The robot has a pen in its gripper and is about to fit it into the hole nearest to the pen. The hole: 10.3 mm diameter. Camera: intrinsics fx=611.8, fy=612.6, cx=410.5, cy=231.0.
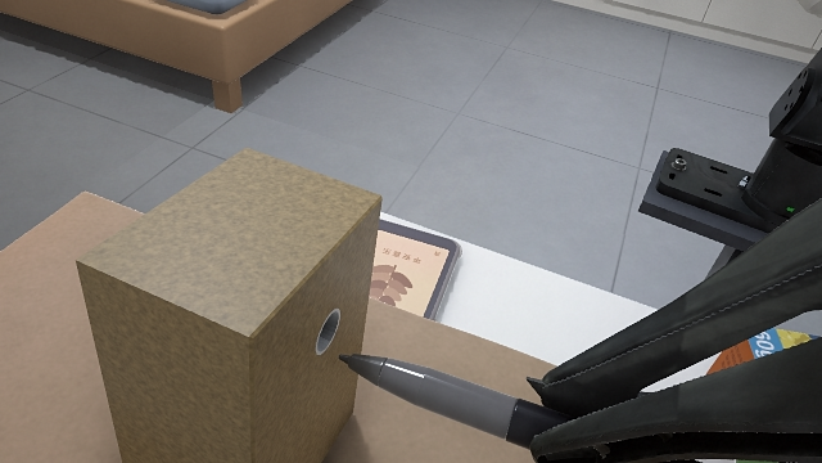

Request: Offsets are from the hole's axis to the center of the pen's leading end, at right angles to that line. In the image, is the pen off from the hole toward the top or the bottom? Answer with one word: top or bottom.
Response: bottom

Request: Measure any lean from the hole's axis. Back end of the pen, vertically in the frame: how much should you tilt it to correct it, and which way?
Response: 3°, down

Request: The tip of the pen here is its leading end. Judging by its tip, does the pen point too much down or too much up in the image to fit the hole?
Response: down

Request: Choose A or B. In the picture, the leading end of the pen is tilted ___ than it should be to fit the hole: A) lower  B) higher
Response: A

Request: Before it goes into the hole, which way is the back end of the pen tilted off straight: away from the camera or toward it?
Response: The back end is tilted 2° toward the camera.

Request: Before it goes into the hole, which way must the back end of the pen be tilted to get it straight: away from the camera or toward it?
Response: The back end must be tilted 2° away from the camera.

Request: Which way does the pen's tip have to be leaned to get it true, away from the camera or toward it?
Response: Toward

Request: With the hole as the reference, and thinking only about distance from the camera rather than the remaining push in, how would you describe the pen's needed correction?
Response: Closer to the camera

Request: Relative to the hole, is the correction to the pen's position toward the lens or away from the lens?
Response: Toward the lens

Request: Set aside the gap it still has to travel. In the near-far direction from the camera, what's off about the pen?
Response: It's too far from the camera.
